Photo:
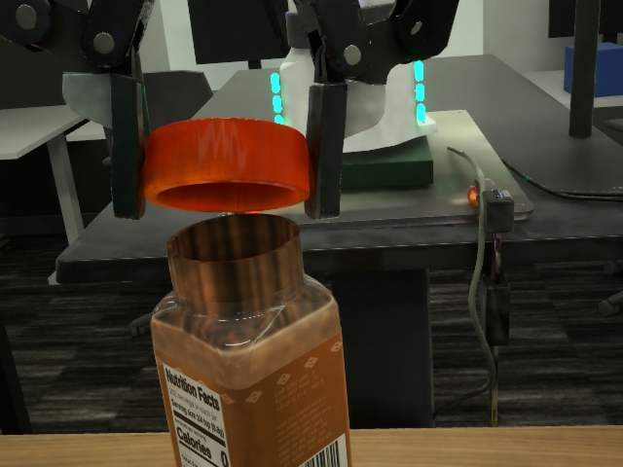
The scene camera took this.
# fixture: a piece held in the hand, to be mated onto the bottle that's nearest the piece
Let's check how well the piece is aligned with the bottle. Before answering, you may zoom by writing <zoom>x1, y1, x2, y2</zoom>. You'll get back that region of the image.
<zoom>130, 80, 360, 310</zoom>
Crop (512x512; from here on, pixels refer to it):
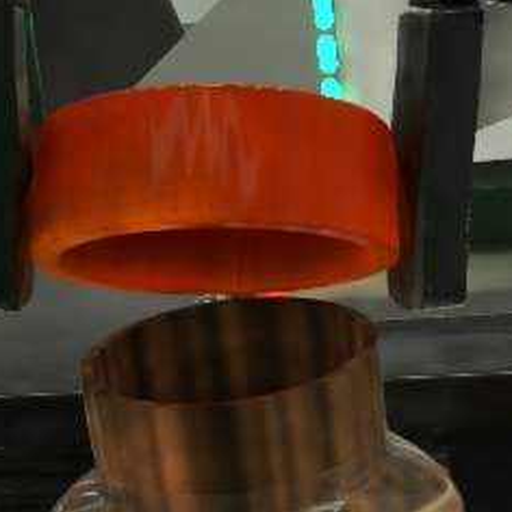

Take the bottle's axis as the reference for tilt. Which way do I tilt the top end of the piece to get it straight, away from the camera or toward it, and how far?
Toward the camera, 29 degrees

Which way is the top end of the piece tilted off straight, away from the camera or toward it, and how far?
Away from the camera, 29 degrees

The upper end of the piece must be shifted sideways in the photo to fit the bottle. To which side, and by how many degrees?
Left, 7°

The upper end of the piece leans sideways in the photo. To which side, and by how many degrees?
Right, 7°
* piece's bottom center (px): [218, 262]
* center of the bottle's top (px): [229, 347]
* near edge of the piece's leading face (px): [225, 221]
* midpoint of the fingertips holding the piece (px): [215, 322]
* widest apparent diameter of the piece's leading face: 367 px
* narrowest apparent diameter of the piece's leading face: 74 px
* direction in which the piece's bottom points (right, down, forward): [0.03, 0.99, -0.15]
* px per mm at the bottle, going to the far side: 2.8
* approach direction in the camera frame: [0.09, 0.93, 0.36]
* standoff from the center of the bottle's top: 11 mm
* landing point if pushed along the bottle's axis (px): [229, 347]
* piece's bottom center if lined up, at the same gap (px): [218, 262]
